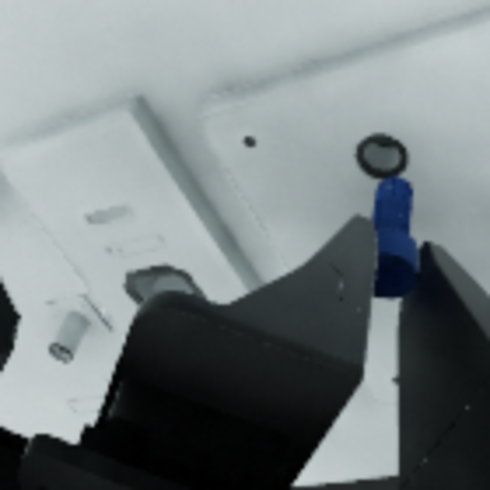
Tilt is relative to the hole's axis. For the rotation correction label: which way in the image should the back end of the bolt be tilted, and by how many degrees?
Left, 3.7°
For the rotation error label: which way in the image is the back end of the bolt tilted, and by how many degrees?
Right, 3.7°
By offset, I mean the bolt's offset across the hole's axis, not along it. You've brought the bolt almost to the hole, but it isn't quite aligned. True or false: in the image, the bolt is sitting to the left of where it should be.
False
